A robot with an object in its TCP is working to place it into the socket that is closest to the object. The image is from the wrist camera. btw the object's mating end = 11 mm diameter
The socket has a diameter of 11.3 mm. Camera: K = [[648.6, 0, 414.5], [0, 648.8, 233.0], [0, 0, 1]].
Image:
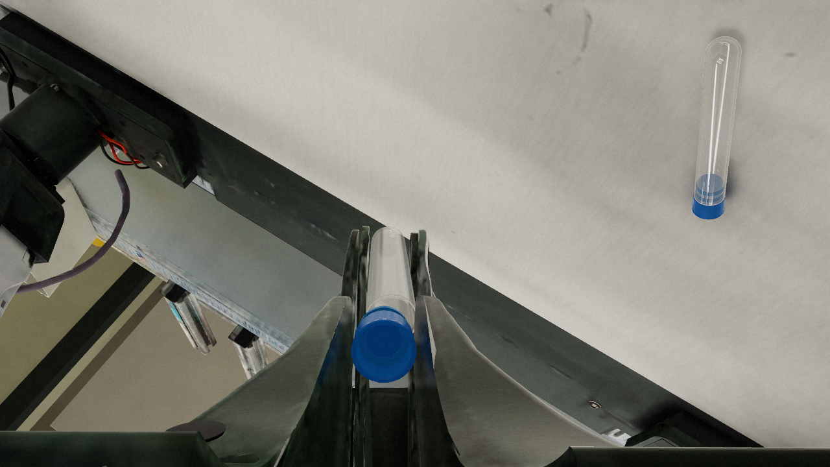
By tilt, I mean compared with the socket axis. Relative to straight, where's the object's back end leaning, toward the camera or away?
It's leaning toward the camera.

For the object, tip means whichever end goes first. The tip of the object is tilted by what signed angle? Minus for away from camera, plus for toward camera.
-6°

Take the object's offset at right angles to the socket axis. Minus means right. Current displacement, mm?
2 mm

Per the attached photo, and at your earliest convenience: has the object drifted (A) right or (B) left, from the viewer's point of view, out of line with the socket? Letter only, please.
B
